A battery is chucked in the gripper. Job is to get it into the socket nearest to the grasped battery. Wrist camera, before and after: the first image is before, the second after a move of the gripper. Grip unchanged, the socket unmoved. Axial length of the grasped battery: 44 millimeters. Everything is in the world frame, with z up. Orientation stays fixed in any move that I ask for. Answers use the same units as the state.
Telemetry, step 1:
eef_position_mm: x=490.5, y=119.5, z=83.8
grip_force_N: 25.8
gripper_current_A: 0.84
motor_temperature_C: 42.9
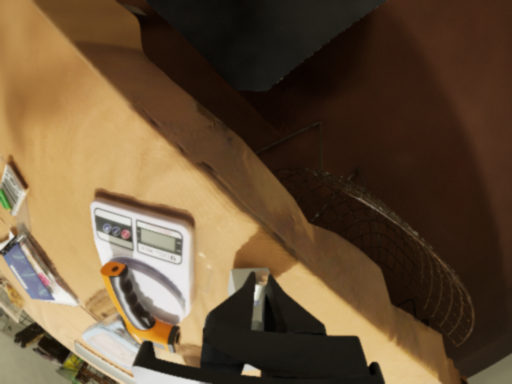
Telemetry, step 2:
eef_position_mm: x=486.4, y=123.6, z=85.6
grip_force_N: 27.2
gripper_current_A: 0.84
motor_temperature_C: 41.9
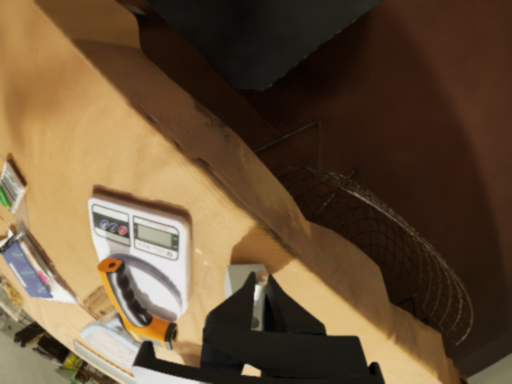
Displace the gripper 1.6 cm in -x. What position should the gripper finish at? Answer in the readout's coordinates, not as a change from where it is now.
x=470.4, y=123.6, z=85.6
